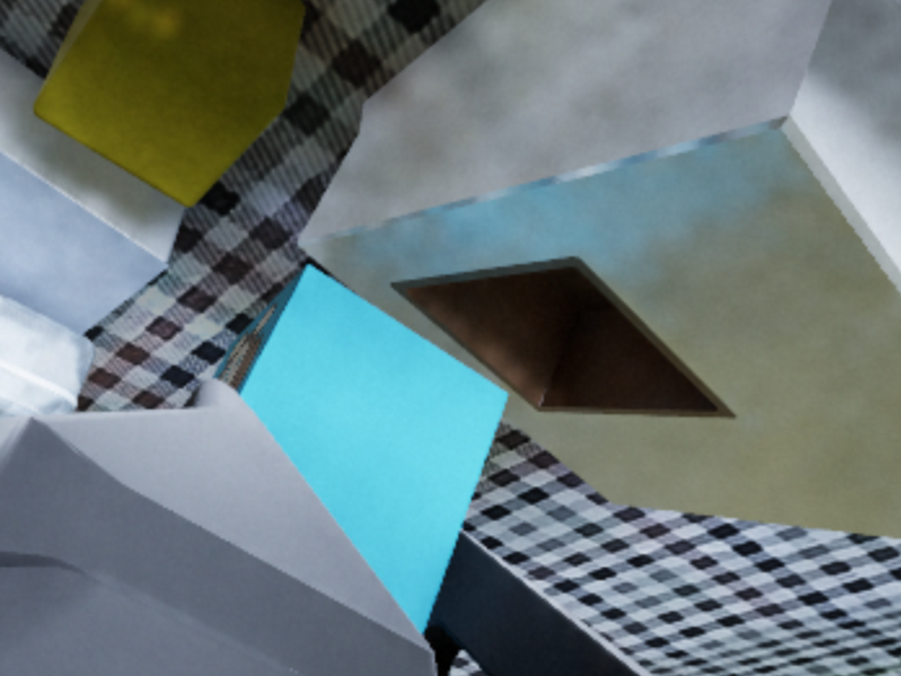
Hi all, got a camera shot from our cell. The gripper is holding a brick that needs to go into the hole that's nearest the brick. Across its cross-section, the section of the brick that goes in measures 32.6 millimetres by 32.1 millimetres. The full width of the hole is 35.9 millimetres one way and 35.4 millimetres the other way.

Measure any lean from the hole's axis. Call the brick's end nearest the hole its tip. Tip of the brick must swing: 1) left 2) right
2

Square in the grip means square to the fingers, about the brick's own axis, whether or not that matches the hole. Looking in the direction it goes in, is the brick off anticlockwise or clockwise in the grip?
anticlockwise

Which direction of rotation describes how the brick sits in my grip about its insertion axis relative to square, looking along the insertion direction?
Counterclockwise

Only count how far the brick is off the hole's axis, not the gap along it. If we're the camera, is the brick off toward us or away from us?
toward us

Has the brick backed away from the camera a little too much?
No

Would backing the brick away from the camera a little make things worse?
No

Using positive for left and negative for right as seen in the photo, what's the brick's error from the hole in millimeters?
+24.5 mm

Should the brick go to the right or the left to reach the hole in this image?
The right

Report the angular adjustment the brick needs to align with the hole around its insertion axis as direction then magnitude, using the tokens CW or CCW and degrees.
CW 16.6

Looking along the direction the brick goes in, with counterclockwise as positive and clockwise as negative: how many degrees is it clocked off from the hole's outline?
16.6°

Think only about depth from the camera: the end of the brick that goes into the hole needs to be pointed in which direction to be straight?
Toward the camera
